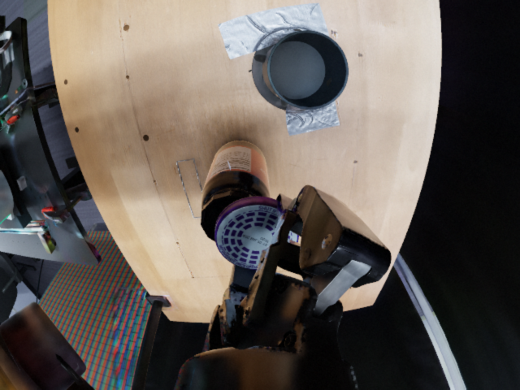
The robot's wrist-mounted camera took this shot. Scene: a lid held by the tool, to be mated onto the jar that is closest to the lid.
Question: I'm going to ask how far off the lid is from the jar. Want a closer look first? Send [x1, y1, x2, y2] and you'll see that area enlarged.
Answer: [170, 150, 350, 330]
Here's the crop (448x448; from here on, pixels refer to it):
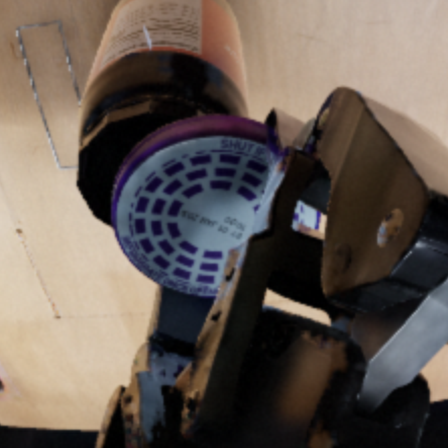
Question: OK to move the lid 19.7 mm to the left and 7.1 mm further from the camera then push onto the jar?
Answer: No. Swing the lid's rear end 6° further from the camera, pivoting on its leading end. Then make that move, and slide it straight on.
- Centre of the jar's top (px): [158, 184]
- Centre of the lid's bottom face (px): [215, 206]
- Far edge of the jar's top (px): [158, 244]
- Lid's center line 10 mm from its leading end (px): [216, 225]
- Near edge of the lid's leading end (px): [222, 113]
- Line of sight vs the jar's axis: 40°
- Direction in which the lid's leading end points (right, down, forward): [-0.04, -0.44, 0.90]
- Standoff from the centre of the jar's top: 18.7 mm
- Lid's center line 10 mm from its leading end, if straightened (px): [216, 228]
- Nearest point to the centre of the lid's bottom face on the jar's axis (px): [154, 220]
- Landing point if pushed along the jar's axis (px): [215, 171]
